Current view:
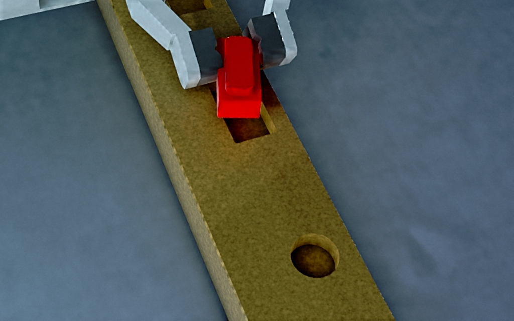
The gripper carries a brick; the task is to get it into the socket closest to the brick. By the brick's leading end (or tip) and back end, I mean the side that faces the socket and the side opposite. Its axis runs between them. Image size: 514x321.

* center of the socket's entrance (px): (240, 105)
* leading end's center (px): (237, 85)
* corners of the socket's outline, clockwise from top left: (205, 80), (245, 69), (277, 131), (235, 144)
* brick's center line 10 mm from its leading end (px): (238, 68)
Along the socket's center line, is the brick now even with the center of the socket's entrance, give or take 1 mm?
no
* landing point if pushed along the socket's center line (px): (235, 98)
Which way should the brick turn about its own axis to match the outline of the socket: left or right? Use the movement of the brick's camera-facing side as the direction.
right
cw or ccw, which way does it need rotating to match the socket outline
ccw
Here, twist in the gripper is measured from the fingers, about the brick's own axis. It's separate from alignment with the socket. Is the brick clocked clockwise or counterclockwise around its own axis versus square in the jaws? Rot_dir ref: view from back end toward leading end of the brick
clockwise
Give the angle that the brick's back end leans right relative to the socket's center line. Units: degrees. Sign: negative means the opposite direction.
0
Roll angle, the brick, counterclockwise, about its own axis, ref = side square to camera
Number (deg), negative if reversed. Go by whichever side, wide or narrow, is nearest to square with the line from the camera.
6
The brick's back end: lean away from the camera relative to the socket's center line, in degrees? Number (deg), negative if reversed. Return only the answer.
1
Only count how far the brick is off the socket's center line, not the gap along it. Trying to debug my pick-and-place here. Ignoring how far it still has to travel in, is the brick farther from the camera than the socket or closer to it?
Farther
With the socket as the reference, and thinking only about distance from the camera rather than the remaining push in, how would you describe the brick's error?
Further from the camera than the target
